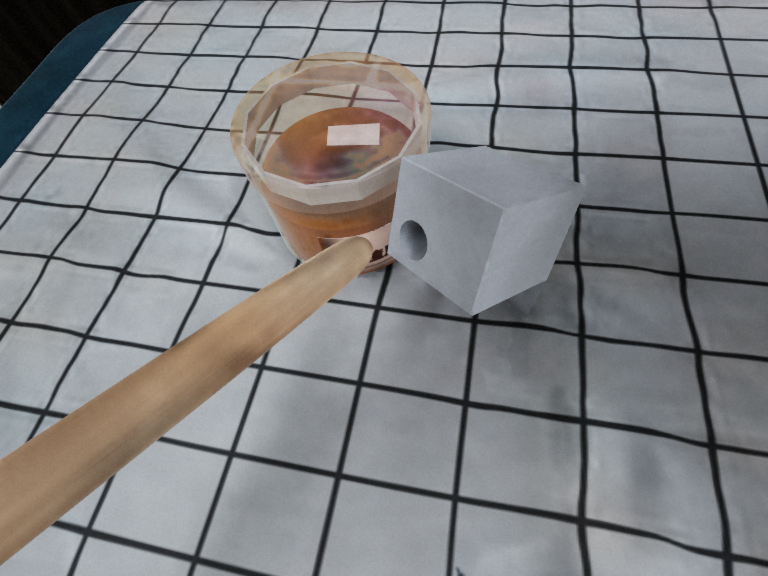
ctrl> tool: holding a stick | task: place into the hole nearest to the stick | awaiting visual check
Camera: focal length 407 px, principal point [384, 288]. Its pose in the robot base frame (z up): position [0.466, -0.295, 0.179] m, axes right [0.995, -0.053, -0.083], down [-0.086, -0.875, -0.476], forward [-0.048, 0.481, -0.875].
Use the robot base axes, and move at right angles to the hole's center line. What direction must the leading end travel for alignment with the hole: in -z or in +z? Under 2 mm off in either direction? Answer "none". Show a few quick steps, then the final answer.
Move down in the image ≈ 2.8 mm, along [0.18, -0.80, -0.57]
Move away from the camera ≈ -2.2 mm, along [-0.61, 0.36, -0.70]
z: 2.8 × -0.57 + -2.2 × -0.7 = -0.1 mm
Answer: none
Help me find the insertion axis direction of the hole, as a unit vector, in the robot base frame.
[0.77, 0.48, -0.43]
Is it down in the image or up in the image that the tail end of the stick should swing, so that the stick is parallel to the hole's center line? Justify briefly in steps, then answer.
Leading end at [365, 245]
50 mm back along its center line: [245, 332]
If it were straight, that would be at [215, 286]
The difference has a component of 51.9 px down in the image
At about 3.79 px/mm, that's 51.9 / 3.79 = 13.7 mm
Its tail end leans asin(13.7 / 50) = 16° that way, so its leading end points up in the image
Answer: up
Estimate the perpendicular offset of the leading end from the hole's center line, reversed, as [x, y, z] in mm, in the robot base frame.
[1.9, -3.0, 0.0]
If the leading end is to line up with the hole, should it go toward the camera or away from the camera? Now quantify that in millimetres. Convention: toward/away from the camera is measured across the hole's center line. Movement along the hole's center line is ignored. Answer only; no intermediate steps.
2.2 mm toward
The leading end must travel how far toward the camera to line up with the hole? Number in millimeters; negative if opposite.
2.2
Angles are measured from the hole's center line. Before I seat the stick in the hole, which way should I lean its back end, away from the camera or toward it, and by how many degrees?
Away from the camera, by 7 degrees.
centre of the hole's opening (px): [412, 240]
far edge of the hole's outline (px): [400, 243]
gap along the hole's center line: 18.7 mm
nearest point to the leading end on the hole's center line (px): [371, 252]
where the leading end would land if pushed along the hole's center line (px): [407, 234]
